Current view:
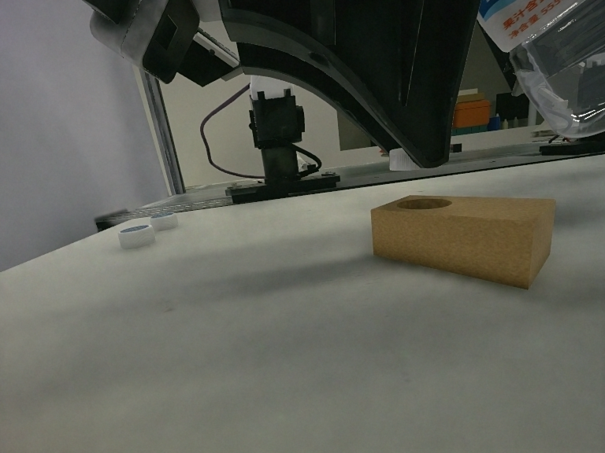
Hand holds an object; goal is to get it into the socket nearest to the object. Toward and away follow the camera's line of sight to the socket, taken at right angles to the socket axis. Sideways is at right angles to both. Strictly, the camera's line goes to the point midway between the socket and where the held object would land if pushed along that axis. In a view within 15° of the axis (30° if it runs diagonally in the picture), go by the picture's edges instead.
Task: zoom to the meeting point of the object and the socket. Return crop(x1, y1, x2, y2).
crop(360, 110, 500, 250)
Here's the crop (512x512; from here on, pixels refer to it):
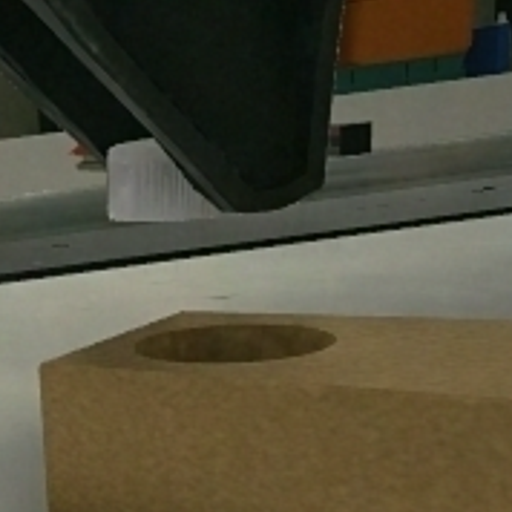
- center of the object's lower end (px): (201, 208)
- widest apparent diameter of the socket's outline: 204 px
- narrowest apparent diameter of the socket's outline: 39 px
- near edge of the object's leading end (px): (200, 218)
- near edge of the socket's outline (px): (232, 363)
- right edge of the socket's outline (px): (336, 337)
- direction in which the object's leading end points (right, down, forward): [0.13, 0.95, 0.27]
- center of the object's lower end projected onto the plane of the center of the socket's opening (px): (203, 331)
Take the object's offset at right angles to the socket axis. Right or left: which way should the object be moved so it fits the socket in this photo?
right
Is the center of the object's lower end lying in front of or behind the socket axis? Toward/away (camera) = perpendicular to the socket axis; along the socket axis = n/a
behind
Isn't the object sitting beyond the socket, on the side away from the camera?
Yes
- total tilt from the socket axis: 1 degree
